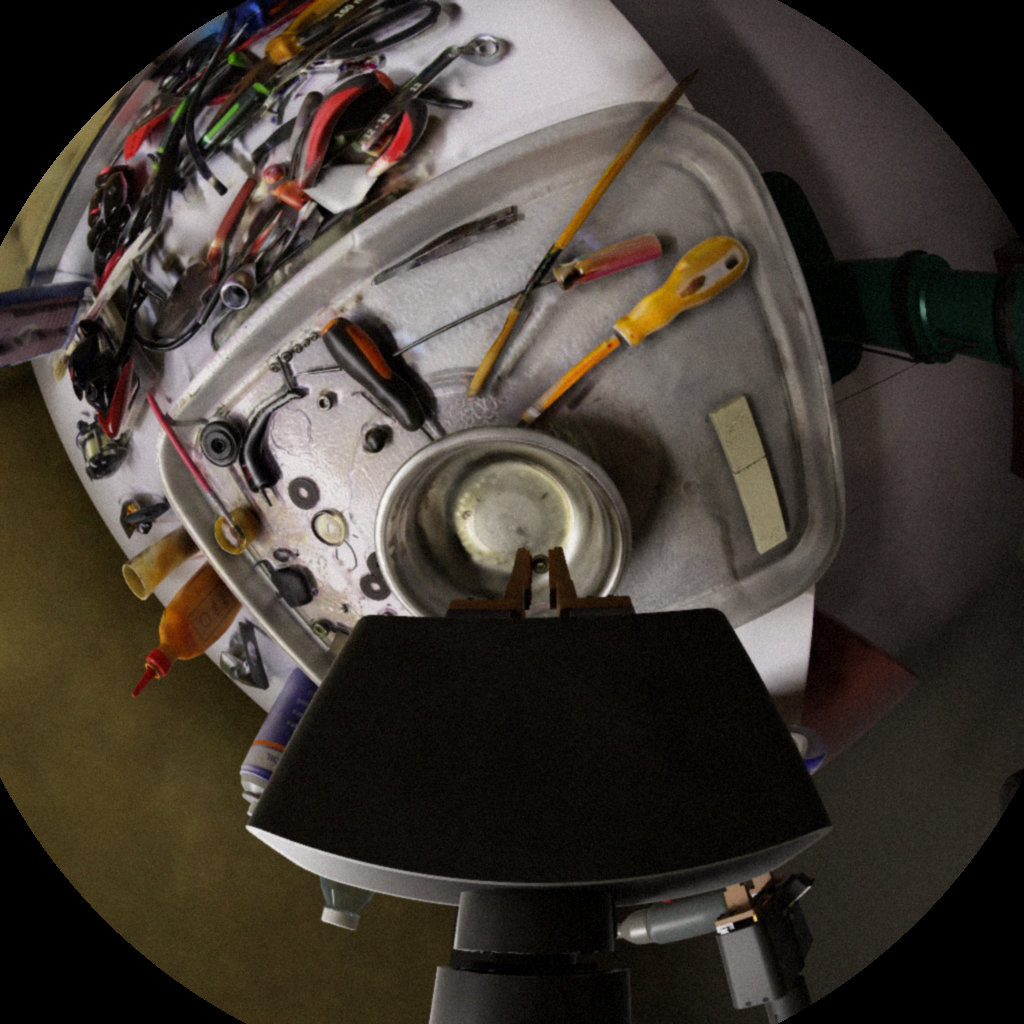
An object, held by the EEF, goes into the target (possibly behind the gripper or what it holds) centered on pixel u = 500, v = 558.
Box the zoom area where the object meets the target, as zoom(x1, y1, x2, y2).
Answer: zoom(270, 330, 860, 920)
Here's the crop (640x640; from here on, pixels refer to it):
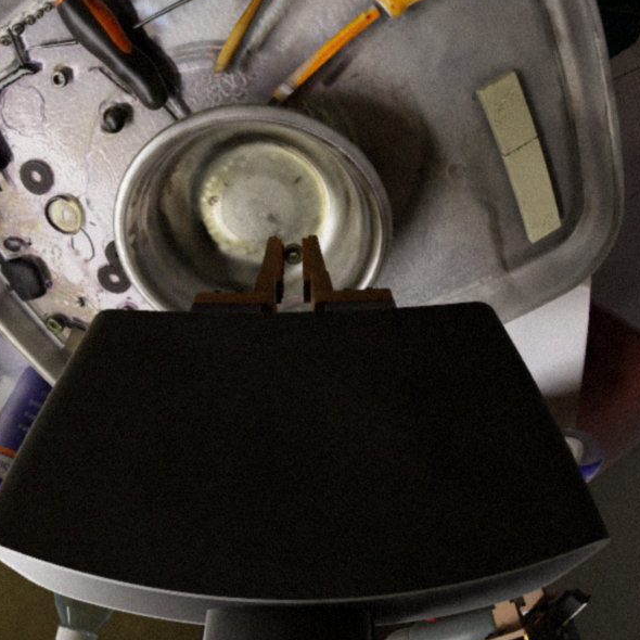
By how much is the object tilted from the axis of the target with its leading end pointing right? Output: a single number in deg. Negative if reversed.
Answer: 1.0
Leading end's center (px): [293, 251]
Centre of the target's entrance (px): [250, 248]
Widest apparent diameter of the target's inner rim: 258 px
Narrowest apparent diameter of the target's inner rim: 222 px
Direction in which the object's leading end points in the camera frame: [0.06, -0.42, 0.90]
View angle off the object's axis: 32.2 deg
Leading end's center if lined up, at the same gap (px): [249, 251]
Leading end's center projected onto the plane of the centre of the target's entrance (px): [293, 248]
